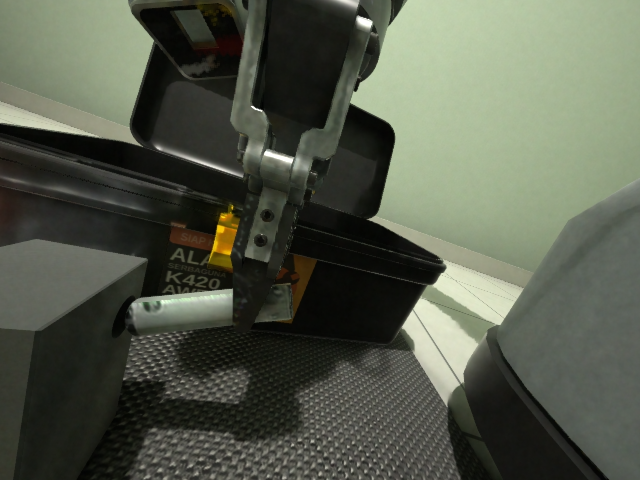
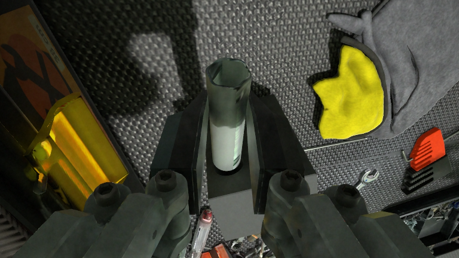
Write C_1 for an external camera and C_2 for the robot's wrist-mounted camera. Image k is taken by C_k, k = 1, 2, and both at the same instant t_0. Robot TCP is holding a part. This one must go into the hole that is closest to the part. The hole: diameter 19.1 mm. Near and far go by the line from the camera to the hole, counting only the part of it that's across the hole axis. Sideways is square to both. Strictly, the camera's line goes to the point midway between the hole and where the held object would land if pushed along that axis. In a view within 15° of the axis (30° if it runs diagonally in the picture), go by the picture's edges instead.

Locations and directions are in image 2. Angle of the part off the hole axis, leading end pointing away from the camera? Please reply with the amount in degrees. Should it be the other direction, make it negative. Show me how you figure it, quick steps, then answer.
If it were straight, the part would be seen about 49° from end-on
It's seen about 27° from end-on
Its tail end leans 49 - 27 = 22° towards the camera, so its leading end points away from the camera
So: 22

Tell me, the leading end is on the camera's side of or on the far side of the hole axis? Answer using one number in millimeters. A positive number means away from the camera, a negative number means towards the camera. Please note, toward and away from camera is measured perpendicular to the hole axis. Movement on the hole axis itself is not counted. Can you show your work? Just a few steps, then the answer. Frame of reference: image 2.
Image 2: leading end at (226,158), hole at (228,164)
Image 1: leading end at (138,316), hole at (124,316)
Let g be the gap along the axis, d the offset away from image 2's camera, and s the offset to the right in image 2
s ≈ -0.2 mm
In image 2 it looks 3.6 mm out along the axis: 0.73 g + 0.68 d = 3.6
In image 1 it looks -0.4 mm across the axis (down is positive): 0.78 d + 0.62 s = -0.4
Solving: g = 5.3 mm, d = -0.4 mm
So: -0.4

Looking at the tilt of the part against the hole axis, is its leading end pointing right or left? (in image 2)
Left
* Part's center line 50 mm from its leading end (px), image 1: (246,305)
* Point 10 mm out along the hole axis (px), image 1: (149,318)
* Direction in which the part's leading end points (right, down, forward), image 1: [-0.99, 0.08, -0.09]
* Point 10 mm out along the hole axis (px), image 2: (224,152)
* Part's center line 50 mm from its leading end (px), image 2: (227,108)
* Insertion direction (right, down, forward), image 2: [0.22, 0.78, 0.58]
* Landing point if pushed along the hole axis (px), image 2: (228,164)
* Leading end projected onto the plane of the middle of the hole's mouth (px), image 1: (124,315)

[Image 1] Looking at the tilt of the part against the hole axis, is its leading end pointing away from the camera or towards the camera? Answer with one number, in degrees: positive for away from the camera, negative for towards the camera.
21

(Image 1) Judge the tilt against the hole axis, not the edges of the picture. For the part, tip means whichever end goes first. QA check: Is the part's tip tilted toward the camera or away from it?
The tip is tilted 21° away from the camera.
